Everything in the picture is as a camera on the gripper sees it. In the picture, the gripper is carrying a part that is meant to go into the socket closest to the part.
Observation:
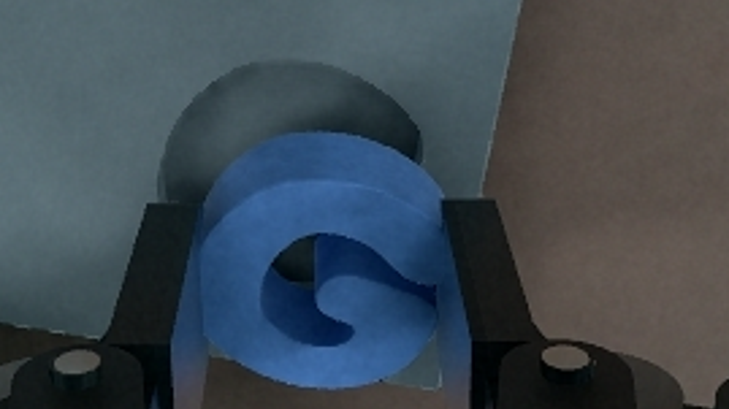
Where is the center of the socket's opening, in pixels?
(290, 180)
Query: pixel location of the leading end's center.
(321, 231)
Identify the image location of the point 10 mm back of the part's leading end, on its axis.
(321, 276)
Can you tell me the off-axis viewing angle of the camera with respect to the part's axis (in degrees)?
34 deg
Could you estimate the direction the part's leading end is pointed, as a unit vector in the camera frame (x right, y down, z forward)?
[0.02, -0.47, 0.88]
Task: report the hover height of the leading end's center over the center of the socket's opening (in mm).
6.9 mm
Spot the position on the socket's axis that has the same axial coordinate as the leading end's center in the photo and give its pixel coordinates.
(289, 199)
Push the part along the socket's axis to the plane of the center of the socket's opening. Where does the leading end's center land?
(321, 211)
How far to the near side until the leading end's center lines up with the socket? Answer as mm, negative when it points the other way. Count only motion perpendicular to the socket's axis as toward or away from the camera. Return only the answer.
4.2
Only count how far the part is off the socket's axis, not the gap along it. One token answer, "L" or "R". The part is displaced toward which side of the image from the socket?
R
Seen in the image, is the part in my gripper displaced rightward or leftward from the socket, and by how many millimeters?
Rightward, 4.2 mm
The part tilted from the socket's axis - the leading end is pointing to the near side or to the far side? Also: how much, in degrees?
near side, 12 deg
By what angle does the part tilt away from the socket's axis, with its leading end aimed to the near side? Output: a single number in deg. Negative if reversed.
12
